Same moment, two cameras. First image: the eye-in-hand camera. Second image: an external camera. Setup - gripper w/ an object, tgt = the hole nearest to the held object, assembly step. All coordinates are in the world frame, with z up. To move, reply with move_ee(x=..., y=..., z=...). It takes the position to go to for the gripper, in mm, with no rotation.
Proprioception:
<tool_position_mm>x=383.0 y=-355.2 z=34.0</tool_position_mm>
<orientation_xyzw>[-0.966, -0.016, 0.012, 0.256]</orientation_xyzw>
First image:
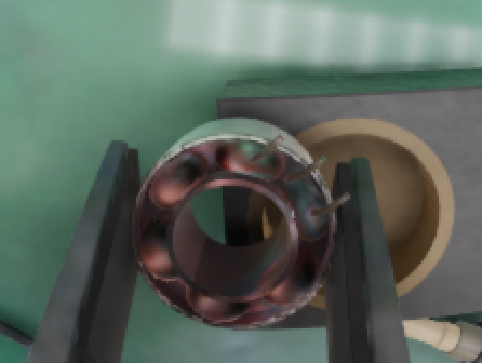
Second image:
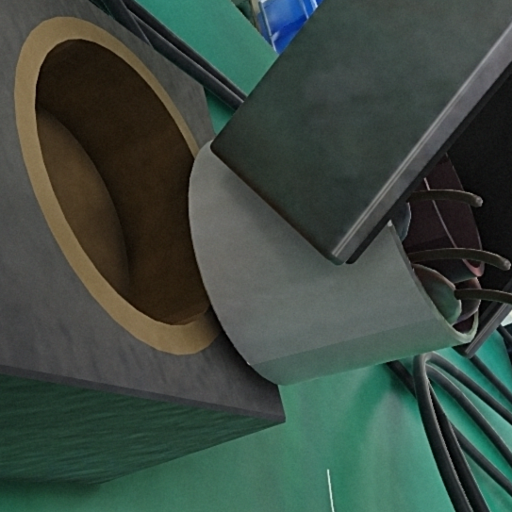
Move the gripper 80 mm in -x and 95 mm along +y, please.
move_ee(x=303.0, y=-260.2, z=34.0)

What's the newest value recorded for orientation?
[-0.966, -0.016, 0.012, 0.256]
